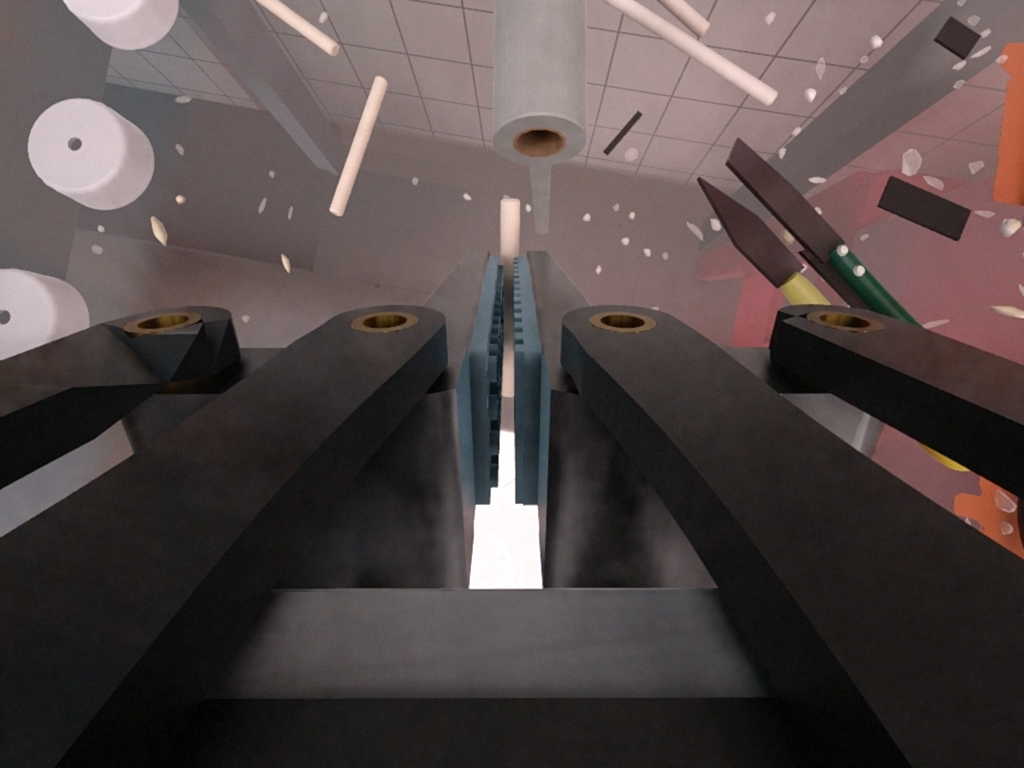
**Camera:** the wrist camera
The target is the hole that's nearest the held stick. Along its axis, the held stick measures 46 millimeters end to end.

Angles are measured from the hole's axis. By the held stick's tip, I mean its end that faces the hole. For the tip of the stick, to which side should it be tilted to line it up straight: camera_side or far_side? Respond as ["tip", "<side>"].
["tip", "far_side"]

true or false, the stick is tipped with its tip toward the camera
true

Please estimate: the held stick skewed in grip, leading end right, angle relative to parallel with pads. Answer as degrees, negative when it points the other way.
1

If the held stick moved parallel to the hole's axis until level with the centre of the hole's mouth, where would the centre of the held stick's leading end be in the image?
[510, 148]

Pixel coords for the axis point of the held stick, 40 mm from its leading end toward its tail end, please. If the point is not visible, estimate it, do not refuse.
[508, 372]

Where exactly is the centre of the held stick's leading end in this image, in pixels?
[510, 198]

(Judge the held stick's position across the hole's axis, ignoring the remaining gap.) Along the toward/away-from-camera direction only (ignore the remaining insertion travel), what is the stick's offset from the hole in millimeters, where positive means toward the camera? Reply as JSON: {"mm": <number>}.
{"mm": -1.9}

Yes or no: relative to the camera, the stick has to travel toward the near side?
Yes

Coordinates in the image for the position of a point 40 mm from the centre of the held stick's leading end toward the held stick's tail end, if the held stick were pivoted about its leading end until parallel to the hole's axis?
[508, 386]

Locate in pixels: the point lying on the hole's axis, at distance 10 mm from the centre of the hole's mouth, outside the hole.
[539, 189]

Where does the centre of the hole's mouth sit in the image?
[539, 143]

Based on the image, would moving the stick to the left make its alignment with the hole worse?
Yes

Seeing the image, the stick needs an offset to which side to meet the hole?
The right

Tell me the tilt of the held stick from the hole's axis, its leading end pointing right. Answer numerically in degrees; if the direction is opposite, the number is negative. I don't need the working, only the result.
1
